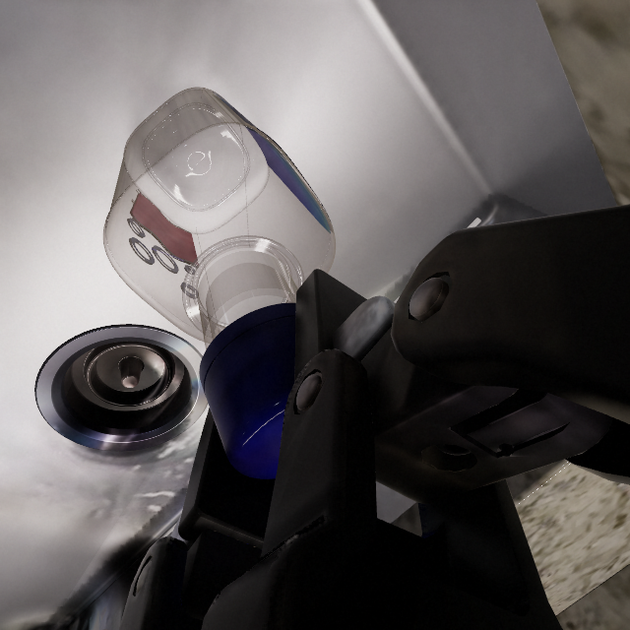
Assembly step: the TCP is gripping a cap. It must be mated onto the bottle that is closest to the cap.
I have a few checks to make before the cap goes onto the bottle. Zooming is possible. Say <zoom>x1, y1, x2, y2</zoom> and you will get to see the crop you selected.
<zoom>200, 240, 390, 430</zoom>
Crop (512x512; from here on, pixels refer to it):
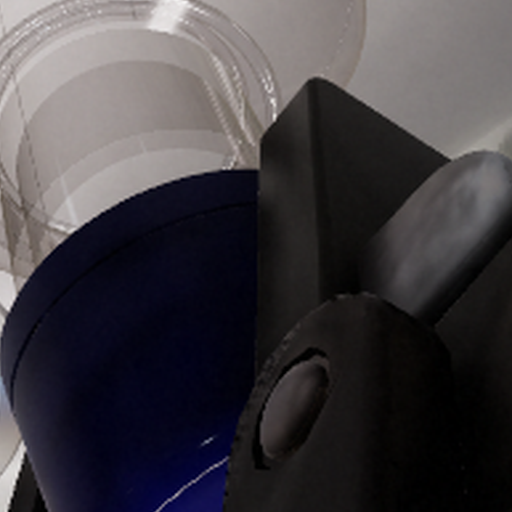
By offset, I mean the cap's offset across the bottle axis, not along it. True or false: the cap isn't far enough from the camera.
False
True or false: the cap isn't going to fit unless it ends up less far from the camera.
True
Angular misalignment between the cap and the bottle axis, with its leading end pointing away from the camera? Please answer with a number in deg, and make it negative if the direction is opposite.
-14
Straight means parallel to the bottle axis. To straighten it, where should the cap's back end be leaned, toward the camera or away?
It should be leaned toward the camera.
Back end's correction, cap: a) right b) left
b
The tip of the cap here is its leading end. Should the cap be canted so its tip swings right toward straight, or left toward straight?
Right
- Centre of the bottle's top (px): [167, 262]
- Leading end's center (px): [187, 312]
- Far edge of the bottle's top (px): [206, 369]
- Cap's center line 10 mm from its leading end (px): [232, 405]
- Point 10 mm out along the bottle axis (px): [193, 333]
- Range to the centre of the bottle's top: 10.0 cm
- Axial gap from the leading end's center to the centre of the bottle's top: 4.4 mm
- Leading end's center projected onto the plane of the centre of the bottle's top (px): [176, 282]
